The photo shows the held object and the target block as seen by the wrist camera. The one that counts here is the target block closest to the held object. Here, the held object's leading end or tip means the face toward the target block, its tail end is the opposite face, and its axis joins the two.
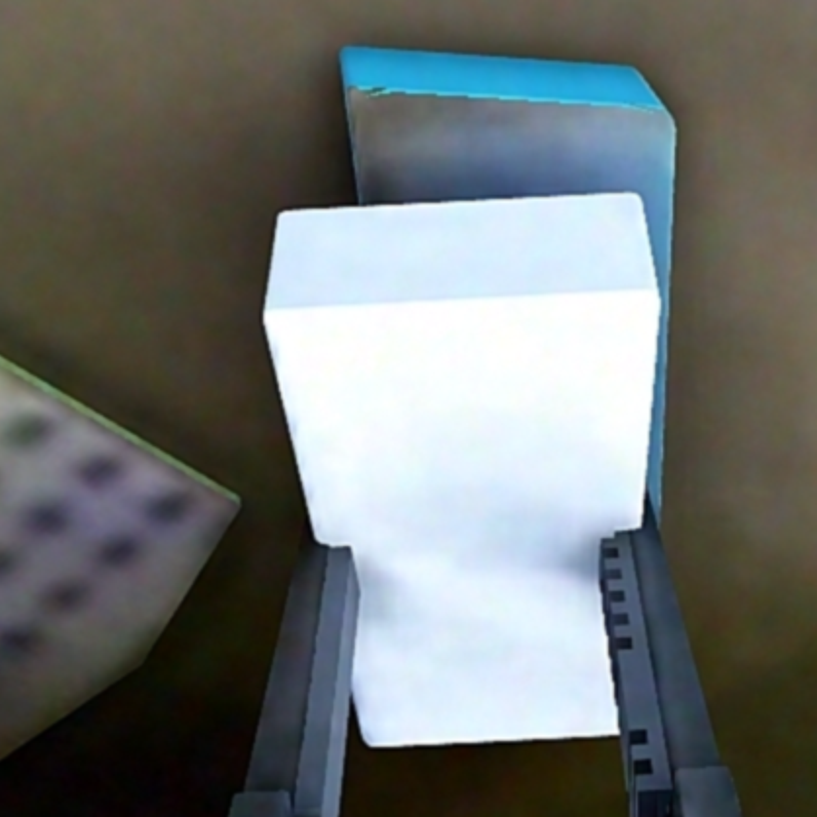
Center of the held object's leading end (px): [480, 461]
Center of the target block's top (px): [526, 393]
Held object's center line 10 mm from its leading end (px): [482, 516]
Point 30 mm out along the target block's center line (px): [564, 513]
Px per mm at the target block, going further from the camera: 4.9
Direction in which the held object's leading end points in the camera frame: [-0.04, -0.66, 0.75]
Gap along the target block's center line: 16.8 mm
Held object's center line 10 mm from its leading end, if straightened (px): [491, 504]
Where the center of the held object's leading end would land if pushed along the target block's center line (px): [464, 397]
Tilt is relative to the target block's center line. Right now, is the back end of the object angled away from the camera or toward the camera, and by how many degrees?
Away from the camera, 12 degrees
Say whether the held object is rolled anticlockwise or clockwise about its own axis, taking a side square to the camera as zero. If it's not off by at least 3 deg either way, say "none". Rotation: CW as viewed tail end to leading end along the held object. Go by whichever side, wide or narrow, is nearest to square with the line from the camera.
none
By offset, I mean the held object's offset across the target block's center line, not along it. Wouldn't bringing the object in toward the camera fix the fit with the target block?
No
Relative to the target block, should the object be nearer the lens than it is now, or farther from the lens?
Farther
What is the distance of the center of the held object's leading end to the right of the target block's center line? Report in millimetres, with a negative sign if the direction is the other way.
-9.9
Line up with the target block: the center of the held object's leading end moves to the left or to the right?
Right
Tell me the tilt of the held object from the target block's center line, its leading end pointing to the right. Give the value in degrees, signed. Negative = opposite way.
+10
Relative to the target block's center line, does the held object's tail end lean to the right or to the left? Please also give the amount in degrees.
10 deg left
